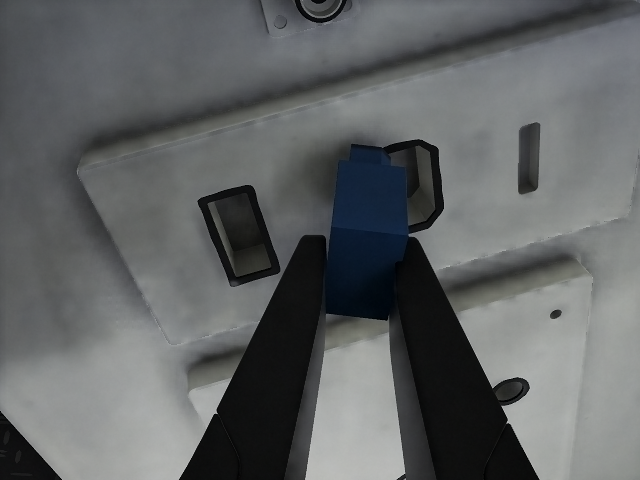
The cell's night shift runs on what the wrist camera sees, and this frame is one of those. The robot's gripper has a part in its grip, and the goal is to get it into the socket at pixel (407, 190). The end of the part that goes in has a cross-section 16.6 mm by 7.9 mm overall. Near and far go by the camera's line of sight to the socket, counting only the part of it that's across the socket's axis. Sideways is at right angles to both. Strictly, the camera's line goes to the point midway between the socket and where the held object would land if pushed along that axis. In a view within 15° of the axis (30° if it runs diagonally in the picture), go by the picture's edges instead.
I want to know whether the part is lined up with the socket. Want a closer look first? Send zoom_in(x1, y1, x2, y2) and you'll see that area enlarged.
zoom_in(240, 60, 510, 330)
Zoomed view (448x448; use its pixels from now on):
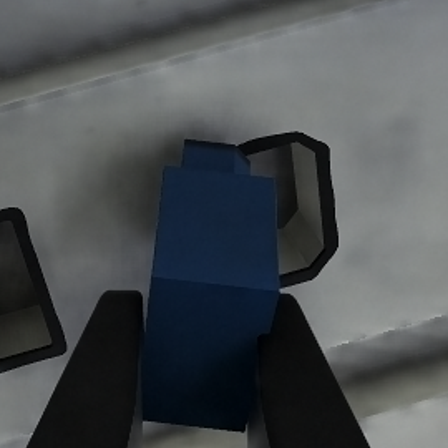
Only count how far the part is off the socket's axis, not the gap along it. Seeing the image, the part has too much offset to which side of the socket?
The left
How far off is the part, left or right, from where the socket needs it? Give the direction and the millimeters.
6.3 mm left
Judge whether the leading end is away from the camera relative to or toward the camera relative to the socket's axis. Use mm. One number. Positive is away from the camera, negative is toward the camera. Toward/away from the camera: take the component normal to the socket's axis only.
-9.5
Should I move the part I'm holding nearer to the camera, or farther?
I should move it farther.
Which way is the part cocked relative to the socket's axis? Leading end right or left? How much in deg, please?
18° right
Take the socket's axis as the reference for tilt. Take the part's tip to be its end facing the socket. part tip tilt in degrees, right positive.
18
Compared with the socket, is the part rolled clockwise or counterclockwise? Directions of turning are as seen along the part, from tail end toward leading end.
clockwise
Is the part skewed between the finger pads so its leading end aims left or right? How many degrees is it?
2° right
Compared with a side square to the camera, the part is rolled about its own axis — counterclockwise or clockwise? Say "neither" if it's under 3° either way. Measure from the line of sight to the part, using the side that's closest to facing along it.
clockwise
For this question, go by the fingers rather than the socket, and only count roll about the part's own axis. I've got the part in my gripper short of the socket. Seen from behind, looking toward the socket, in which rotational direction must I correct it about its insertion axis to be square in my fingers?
Counter-clockwise
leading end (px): [209, 199]
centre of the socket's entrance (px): [278, 216]
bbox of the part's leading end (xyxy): [171, 139, 248, 252]
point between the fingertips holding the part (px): [189, 315]
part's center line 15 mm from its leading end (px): [205, 282]
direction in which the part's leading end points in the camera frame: [0.09, -0.68, 0.72]
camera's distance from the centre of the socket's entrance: 12.1 cm
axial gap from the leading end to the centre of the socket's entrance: 3.1 mm
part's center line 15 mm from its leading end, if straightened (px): [244, 266]
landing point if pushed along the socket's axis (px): [203, 187]
